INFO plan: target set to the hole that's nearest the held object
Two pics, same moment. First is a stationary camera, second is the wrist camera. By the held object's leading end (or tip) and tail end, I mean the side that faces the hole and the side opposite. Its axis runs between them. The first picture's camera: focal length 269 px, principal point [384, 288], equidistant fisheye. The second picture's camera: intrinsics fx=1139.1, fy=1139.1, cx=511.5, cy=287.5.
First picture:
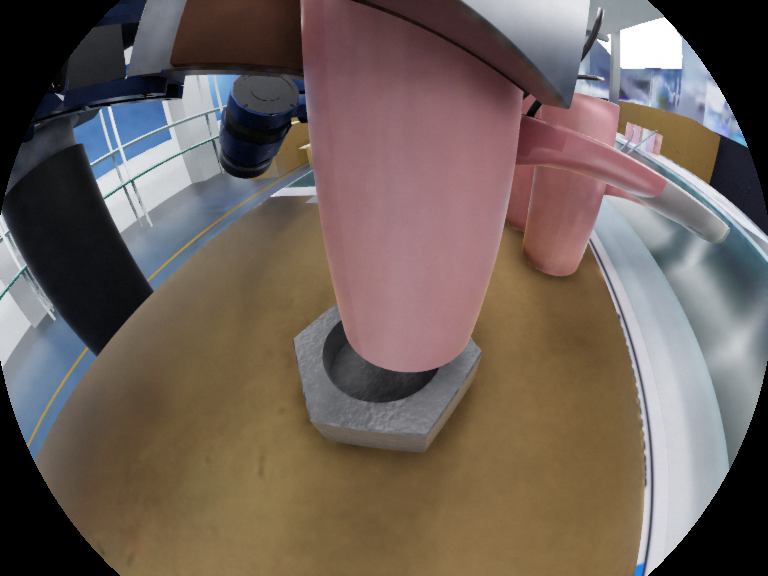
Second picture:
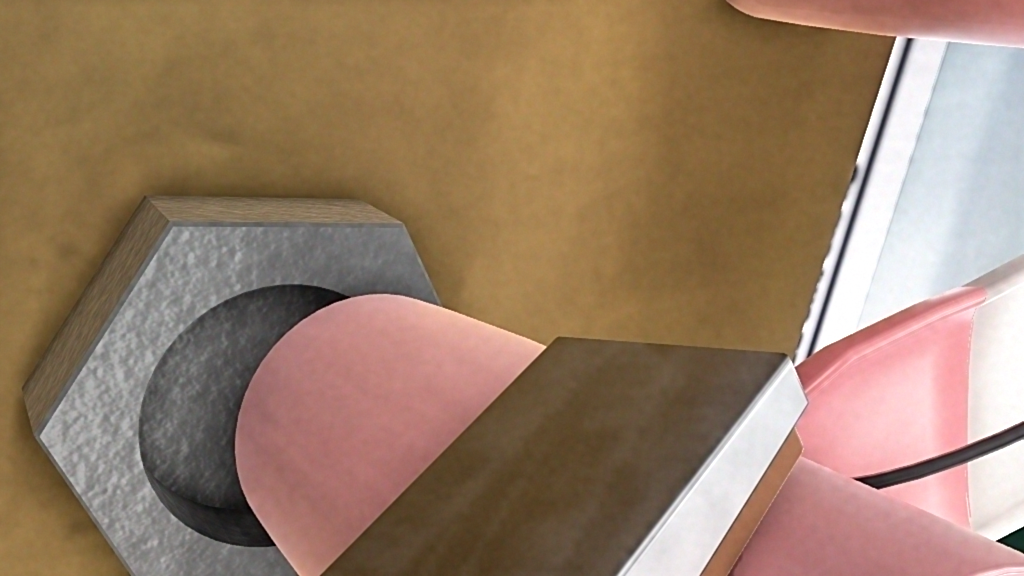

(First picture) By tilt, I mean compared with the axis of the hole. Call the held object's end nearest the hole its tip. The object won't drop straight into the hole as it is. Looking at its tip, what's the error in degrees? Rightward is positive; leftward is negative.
-4°
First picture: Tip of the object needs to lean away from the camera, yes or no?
Yes
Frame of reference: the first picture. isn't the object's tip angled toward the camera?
yes
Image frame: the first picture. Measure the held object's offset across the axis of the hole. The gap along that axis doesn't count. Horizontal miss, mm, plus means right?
8.5 mm
